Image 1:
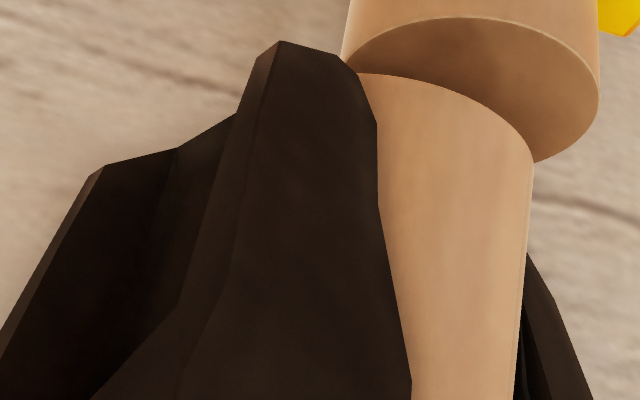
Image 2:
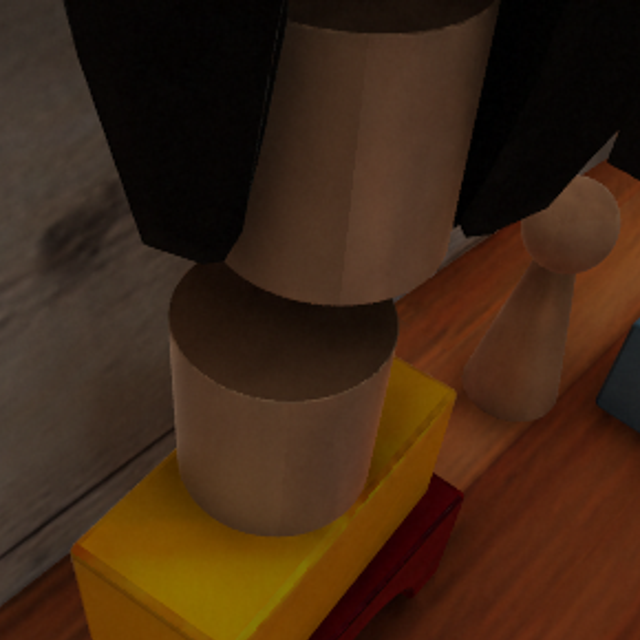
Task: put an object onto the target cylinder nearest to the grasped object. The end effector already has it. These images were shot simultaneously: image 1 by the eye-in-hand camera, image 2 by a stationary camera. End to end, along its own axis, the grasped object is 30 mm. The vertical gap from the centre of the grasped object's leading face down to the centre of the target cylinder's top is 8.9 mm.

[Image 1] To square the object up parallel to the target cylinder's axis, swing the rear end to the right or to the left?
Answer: Right
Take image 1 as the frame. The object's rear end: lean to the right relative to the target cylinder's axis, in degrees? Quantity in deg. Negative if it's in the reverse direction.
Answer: -3
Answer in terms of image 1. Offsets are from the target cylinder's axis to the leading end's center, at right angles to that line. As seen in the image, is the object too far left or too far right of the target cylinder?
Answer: Too far left
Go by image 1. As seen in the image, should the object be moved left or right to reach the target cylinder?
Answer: Right
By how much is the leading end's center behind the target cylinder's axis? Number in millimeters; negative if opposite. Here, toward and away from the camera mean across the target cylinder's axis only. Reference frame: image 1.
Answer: -2.4
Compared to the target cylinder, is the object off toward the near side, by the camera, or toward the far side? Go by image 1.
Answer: Toward the near side, 2.4 mm.
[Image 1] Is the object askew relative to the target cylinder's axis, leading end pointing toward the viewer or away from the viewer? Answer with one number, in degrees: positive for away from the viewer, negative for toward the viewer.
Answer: -2
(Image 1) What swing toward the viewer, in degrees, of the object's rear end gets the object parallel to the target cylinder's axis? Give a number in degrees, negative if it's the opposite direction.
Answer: 2
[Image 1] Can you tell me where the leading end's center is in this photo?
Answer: [388, 156]
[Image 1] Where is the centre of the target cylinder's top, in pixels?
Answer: [461, 108]
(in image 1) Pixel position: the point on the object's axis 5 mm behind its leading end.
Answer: [380, 199]
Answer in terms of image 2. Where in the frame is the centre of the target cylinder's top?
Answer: [285, 313]
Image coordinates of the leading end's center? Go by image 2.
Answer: [329, 228]
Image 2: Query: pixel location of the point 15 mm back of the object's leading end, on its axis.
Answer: [339, 111]
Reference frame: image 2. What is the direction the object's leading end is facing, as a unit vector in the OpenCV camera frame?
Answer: [-0.08, 0.63, 0.77]
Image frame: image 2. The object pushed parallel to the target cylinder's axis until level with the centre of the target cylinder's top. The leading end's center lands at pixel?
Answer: [322, 283]
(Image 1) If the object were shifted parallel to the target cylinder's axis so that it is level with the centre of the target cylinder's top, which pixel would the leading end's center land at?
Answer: [399, 88]
